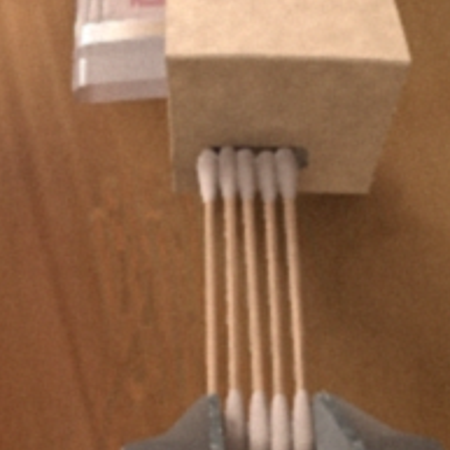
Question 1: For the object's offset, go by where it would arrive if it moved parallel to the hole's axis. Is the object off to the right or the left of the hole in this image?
The left
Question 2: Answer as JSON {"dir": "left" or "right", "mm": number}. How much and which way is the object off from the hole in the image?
{"dir": "left", "mm": 2}
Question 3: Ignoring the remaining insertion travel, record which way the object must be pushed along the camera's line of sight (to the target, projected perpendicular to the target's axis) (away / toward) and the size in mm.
Away, 5 mm
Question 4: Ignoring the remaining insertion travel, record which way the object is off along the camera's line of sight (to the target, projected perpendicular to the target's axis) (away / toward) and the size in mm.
Toward, 5 mm
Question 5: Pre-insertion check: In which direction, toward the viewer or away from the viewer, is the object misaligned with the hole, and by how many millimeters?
Toward the viewer, 5 mm
